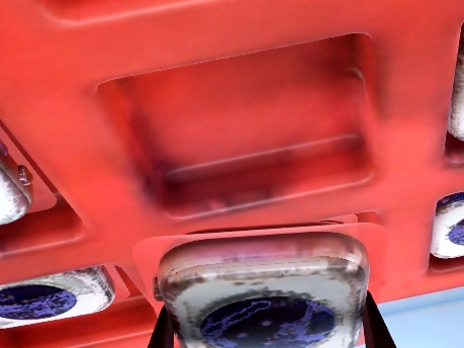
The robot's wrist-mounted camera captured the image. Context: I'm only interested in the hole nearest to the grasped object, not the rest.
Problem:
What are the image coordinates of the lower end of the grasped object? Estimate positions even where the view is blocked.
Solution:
(266, 281)

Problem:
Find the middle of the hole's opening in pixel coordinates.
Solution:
(254, 140)

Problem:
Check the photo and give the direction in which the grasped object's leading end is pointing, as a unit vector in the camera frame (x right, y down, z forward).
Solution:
[-0.09, -0.81, 0.59]

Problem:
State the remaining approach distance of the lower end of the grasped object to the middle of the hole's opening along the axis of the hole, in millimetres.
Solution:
34.0 mm

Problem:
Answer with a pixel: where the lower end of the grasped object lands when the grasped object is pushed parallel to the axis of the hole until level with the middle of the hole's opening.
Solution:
(242, 142)

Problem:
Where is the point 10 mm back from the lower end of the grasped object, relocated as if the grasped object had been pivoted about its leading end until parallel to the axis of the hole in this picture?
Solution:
(274, 329)

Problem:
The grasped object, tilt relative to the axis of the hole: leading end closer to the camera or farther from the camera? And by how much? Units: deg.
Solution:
farther, 6 deg

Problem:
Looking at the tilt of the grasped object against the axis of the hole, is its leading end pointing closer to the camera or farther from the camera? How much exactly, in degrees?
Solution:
farther, 6 deg

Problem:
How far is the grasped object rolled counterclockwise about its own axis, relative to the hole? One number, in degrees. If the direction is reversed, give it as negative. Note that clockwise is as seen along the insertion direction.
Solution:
-6

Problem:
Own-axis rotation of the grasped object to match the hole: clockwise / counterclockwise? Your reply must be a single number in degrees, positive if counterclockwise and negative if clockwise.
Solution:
6

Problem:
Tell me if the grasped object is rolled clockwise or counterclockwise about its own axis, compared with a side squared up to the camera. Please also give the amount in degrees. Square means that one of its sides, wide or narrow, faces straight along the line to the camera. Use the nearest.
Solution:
counterclockwise, 1 deg

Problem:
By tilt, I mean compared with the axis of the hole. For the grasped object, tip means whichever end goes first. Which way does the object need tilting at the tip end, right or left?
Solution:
Left

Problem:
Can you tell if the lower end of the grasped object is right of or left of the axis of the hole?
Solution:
left

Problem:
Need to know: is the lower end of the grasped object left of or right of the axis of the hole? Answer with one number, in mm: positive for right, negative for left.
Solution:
-2.6
